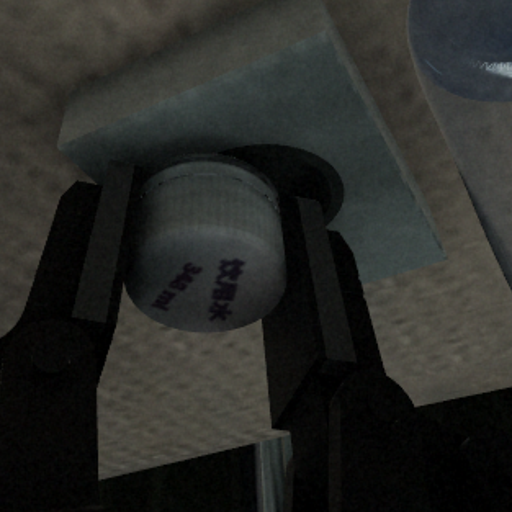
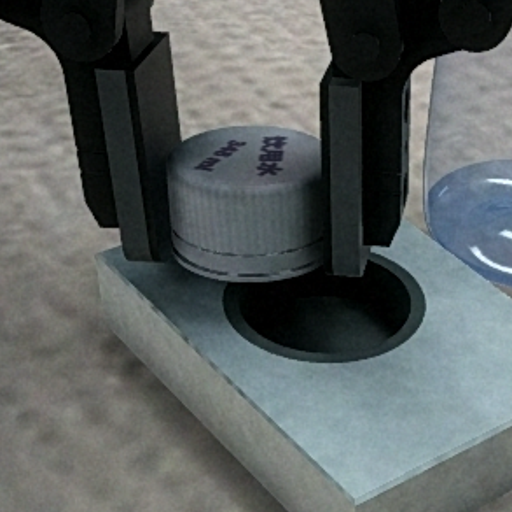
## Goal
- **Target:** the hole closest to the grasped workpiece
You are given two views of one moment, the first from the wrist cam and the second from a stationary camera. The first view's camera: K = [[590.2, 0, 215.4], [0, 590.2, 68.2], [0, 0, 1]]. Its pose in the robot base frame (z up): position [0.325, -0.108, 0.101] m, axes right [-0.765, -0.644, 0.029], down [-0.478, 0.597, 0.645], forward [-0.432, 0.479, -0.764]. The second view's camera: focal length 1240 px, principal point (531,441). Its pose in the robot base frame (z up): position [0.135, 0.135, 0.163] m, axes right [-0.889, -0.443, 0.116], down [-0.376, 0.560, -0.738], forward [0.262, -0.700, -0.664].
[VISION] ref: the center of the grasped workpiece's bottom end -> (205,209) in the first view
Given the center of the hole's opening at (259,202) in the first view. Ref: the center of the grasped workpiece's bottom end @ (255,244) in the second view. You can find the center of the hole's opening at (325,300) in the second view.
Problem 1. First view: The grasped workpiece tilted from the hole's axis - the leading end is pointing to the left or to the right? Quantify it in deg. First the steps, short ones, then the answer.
Leading end at (205,209)
10 mm back along its center line: (204,247)
If it were straight, that would be at (205,251)
The difference has a component of 1.2 px to the left
At about 5.09 px/mm, that's 1.2 / 5.09 = 0.2 mm
Its rear end leans asin(0.2 / 10) = 1° that way, so its leading end points to the right
Final answer: Right, 1°
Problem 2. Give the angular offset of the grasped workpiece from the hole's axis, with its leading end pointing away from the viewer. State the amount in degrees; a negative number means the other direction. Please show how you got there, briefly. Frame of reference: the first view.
Leading end at (205,209)
10 mm back along its center line: (204,247)
If it were straight, that would be at (205,251)
The difference has a component of 3.7 px toward the viewer
At about 2.9 px/mm, that's 3.7 / 2.9 = 1.3 mm
Its rear end leans asin(1.3 / 10) = 7° that way, so its leading end points away from the viewer
Final answer: 7
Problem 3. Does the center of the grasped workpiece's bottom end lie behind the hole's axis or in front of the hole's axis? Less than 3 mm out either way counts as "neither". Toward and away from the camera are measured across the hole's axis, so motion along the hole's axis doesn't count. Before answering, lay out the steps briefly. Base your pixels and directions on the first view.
The first view: leading end at (205,209), hole at (259,202)
The second view: leading end at (255,244), hole at (325,300)
Let g be the gap along the axis, d the offset away from the first view's camera, and s the offset to the right in the first view
s ≈ -11.9 mm
In the first view it looks 0.5 mm out along the axis: 0.8 g + 0.6 d + 0.03 s = 0.5
In the second view it looks 10.3 mm out along the axis: 0.81 g - 0.58 d + 0.1 s = 10.3
Solving: g = 7.8 mm, d = -8.9 mm
Final answer: In front
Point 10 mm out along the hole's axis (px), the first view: (263,239)
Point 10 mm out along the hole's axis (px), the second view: (326,257)
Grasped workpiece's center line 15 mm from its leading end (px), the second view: (250,170)
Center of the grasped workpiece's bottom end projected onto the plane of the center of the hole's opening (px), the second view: (257,277)
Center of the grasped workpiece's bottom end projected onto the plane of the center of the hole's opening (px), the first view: (204,180)
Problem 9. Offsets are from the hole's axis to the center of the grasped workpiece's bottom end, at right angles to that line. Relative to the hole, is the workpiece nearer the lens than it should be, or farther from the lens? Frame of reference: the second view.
Farther
